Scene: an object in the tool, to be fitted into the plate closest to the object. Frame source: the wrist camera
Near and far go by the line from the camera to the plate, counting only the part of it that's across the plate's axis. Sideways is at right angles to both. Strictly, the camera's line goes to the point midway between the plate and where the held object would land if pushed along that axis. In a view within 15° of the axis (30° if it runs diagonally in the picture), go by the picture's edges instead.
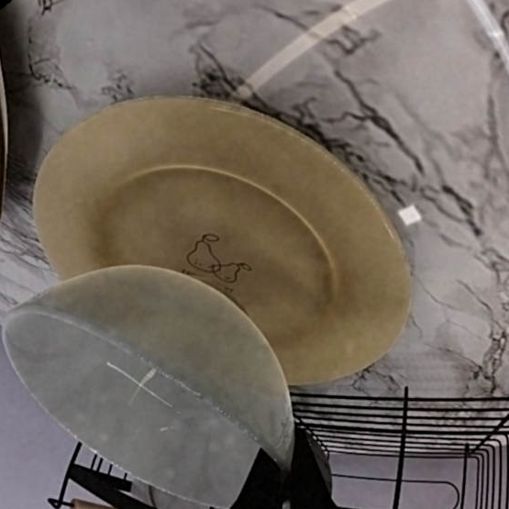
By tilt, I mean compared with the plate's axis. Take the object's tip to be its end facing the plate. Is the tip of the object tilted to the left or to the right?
The tip is tilted to the right.
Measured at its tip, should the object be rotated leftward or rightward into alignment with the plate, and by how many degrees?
Leftward, 9°
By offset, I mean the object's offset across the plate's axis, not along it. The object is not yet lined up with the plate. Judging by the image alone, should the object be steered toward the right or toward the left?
Toward the left
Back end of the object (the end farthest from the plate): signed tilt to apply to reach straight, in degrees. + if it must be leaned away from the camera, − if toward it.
14°
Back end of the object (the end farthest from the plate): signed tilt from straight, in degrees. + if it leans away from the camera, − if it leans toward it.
-14°
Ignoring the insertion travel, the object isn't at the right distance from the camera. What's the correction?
Move it farther from the camera.
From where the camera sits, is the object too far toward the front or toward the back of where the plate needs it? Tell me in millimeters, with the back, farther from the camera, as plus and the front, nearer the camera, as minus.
-6.1 mm
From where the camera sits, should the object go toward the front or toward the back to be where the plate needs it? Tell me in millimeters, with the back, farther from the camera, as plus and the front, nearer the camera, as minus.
+6.1 mm
